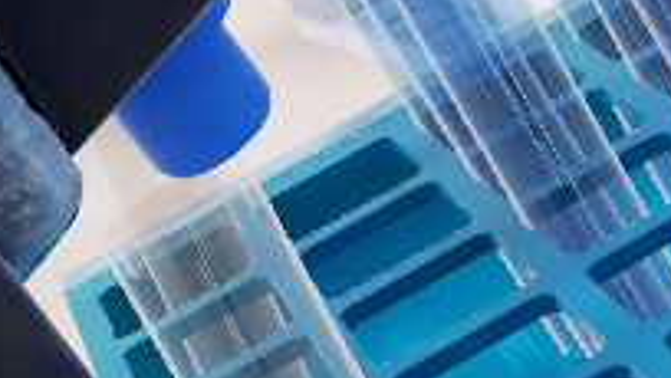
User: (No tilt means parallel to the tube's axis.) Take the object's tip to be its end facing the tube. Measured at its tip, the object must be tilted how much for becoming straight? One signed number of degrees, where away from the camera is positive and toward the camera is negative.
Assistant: -7°

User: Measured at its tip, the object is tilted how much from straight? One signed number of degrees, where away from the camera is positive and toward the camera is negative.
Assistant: +7°

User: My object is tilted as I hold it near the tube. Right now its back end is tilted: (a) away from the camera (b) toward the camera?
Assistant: b

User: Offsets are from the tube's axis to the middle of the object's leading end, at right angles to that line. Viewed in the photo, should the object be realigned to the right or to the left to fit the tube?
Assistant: Left

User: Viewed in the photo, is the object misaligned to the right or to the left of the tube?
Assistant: Right

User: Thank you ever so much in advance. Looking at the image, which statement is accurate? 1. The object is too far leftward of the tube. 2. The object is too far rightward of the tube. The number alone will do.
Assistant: 2

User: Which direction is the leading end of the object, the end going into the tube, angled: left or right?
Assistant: right

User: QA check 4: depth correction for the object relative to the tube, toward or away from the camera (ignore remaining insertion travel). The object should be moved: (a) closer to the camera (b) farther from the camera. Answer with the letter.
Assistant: a
